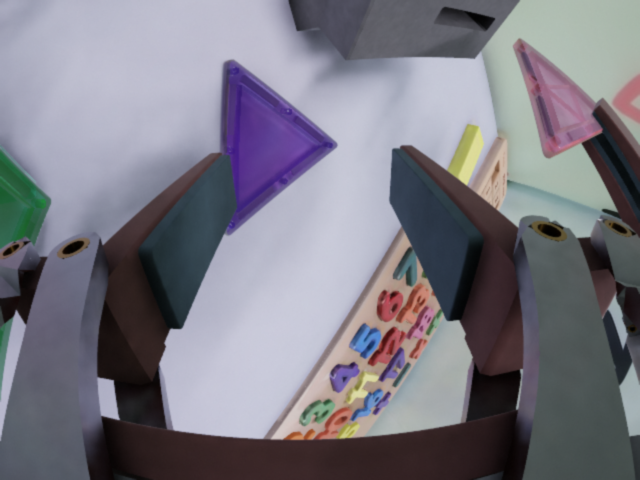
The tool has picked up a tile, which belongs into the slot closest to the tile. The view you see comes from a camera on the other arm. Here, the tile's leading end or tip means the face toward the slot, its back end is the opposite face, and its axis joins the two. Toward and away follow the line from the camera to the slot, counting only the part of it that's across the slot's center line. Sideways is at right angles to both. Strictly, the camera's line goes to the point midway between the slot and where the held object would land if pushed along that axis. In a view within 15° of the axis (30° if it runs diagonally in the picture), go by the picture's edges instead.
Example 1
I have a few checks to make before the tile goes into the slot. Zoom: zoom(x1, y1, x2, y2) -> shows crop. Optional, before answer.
zoom(350, 0, 640, 290)
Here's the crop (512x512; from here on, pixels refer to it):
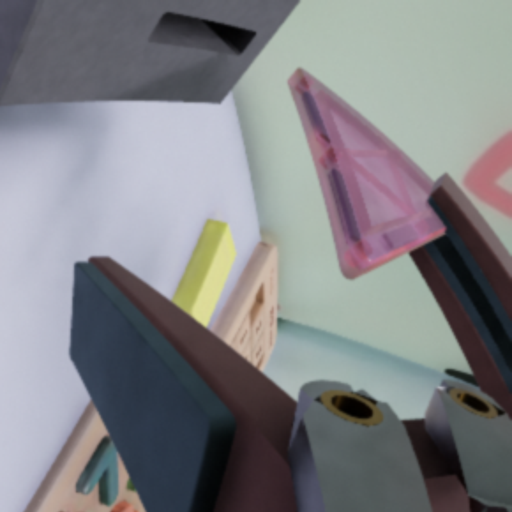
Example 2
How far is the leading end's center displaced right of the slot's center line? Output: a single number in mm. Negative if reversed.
9.5
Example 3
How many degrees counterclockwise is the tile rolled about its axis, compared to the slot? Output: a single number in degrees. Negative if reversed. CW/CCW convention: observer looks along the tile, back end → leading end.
-1
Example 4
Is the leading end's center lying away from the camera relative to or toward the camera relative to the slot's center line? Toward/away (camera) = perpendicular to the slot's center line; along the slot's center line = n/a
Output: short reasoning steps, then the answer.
Leading end at [293, 74], slot at [207, 35]
Gap along the axis ≈ 16.8 mm
Pushed straight in, it lands at [251, 31]
Its miss has a component of 27.9 px away from the camera
Scale that way ≈ 1.88 px/mm
Offset = 27.9 / 1.88 = 14.8 mm
Final answer: Away
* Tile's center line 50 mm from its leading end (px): [420, 231]
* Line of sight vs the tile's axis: 68°
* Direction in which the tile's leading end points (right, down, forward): [-0.45, -0.87, 0.22]
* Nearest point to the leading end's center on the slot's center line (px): [251, 80]
